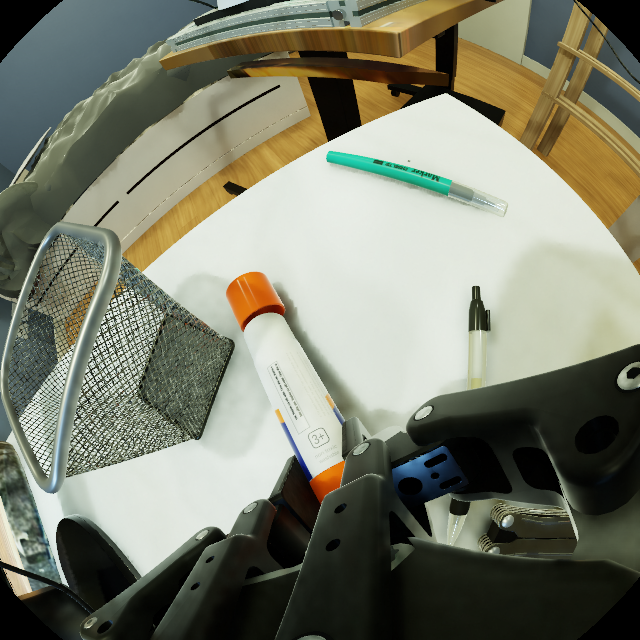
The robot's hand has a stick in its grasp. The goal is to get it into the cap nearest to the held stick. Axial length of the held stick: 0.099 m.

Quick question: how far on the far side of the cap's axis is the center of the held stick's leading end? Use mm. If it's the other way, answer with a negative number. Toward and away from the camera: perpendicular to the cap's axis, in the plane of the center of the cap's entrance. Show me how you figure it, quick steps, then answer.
Leading end at (265, 330), cap at (263, 319)
Gap along the axis ≈ 5.0 mm
Pushed straight in, it lands at (261, 322)
Its miss has a component of 1.8 px away from the camera
Scale that way ≈ 0.8 px/mm
Offset = 1.8 / 0.8 = 2.2 mm
Answer: +2.2

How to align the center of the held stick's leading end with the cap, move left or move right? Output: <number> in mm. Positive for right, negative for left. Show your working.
Leading end at (265, 330), cap at (263, 319)
Gap along the axis ≈ 5.0 mm
Pushed straight in, it lands at (261, 322)
Its miss has a component of 3.4 px left
Scale that way ≈ 1.79 px/mm
Offset = 3.4 / 1.79 = 1.9 mm
Answer: +1.9

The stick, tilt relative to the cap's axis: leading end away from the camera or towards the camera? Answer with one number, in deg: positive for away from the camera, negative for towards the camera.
+17

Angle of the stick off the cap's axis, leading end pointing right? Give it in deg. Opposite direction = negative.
+2

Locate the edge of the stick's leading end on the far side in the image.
(271, 342)

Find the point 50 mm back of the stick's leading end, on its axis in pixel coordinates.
(302, 404)

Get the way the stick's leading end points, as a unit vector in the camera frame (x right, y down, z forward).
[-0.45, -0.65, 0.61]

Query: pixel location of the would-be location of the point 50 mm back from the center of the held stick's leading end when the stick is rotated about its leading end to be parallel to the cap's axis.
(309, 410)
